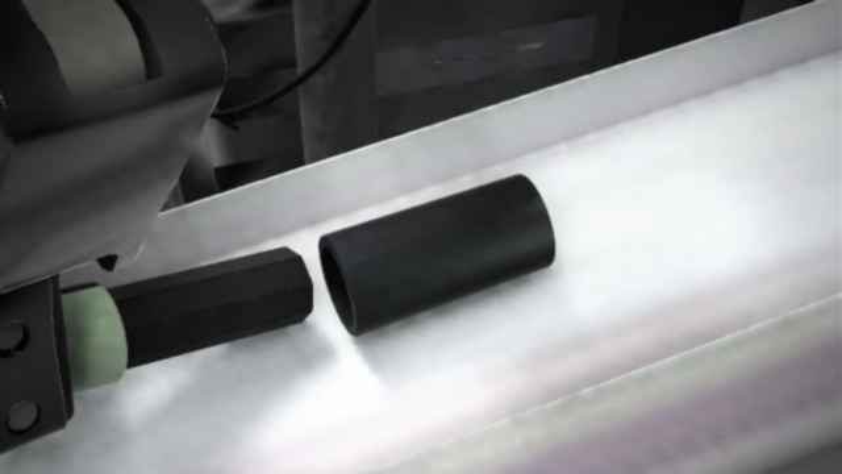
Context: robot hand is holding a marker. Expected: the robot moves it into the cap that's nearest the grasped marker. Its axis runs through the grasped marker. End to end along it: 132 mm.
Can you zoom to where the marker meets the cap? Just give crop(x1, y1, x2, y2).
crop(0, 0, 440, 440)
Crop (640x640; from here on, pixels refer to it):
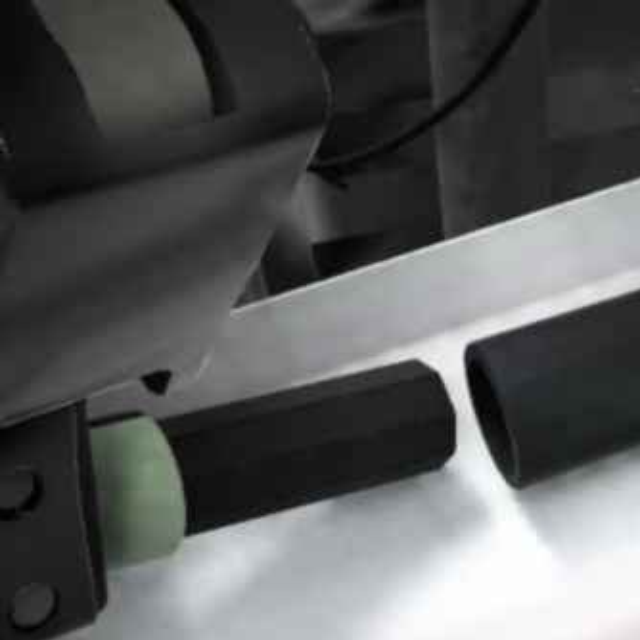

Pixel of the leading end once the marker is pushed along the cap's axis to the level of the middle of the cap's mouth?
[477, 397]

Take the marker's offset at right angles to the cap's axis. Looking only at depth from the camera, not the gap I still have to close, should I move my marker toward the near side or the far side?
Toward the near side.

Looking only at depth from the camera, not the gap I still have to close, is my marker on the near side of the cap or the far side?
It's on the far side.

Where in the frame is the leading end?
[427, 414]

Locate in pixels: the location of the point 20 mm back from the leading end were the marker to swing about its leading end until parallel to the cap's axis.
[270, 466]

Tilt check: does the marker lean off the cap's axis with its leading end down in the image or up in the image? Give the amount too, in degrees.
4° down

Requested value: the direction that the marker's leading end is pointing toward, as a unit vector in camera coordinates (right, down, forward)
[0.81, -0.20, 0.55]

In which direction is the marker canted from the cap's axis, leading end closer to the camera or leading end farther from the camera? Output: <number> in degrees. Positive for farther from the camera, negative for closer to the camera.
19

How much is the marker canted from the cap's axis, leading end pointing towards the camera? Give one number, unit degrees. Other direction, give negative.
-19

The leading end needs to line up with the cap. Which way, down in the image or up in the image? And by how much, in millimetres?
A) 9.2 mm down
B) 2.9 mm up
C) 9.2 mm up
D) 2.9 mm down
D

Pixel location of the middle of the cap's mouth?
[491, 417]
